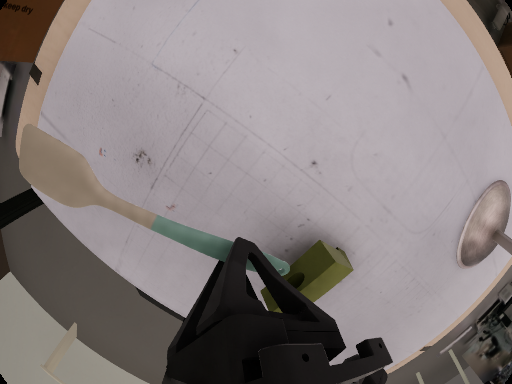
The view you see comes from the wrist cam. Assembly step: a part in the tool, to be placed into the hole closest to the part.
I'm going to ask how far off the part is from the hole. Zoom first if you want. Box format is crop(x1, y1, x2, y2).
crop(240, 220, 340, 320)
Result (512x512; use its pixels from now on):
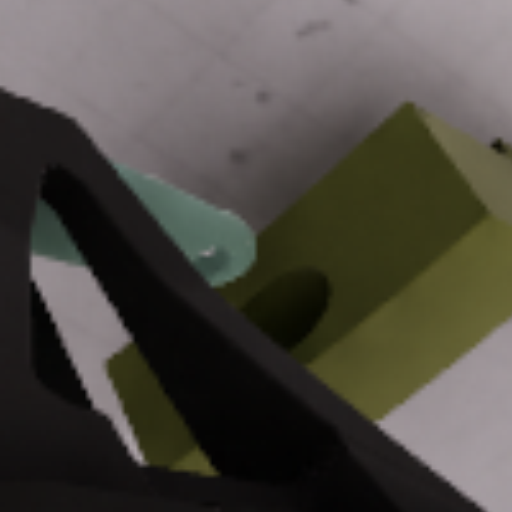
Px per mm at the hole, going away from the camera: 5.0
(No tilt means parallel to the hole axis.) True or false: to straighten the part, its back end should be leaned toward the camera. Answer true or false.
true
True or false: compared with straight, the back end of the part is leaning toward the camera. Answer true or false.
false
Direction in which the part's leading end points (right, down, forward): [0.80, 0.42, 0.42]
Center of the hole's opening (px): (275, 319)
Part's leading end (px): (246, 262)
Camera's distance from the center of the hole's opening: 18.6 cm
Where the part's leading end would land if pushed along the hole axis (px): (293, 276)
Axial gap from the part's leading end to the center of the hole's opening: 13.2 mm
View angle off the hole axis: 35.0°
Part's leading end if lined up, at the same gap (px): (227, 309)
